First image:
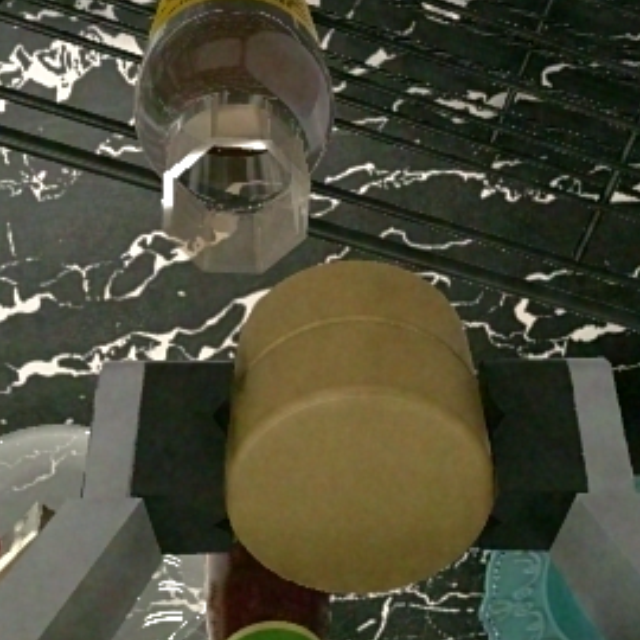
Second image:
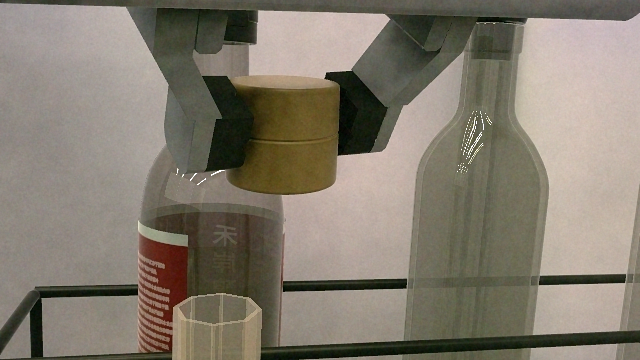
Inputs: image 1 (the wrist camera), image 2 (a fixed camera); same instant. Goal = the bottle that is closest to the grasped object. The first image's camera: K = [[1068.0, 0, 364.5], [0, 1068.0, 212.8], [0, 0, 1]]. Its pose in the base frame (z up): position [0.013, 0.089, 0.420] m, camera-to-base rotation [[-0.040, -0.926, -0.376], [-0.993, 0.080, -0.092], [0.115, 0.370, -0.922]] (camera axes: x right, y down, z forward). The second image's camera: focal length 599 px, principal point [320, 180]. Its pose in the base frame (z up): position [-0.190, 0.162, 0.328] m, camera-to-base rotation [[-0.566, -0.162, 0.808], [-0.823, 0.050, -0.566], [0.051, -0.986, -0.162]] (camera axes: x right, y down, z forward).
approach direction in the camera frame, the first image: [-0.12, -0.37, 0.92]

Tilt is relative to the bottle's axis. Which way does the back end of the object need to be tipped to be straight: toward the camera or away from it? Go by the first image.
The back end needs to be tipped toward the camera.
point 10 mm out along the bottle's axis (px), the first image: [236, 232]
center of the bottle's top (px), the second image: [217, 308]
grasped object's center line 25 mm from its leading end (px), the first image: [360, 493]
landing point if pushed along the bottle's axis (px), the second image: [275, 308]
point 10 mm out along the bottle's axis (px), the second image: [218, 273]

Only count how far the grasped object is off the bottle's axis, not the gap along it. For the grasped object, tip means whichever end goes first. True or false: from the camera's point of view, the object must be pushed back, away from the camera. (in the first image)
False

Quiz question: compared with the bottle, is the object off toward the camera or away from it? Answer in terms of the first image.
Away from it
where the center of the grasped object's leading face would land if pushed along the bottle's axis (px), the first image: [328, 244]
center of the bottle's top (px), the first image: [236, 207]
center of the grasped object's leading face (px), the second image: [281, 179]
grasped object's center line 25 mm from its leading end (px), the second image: [283, 85]
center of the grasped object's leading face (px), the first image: [352, 357]

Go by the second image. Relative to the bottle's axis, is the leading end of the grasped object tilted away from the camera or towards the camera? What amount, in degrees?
away, 7 degrees
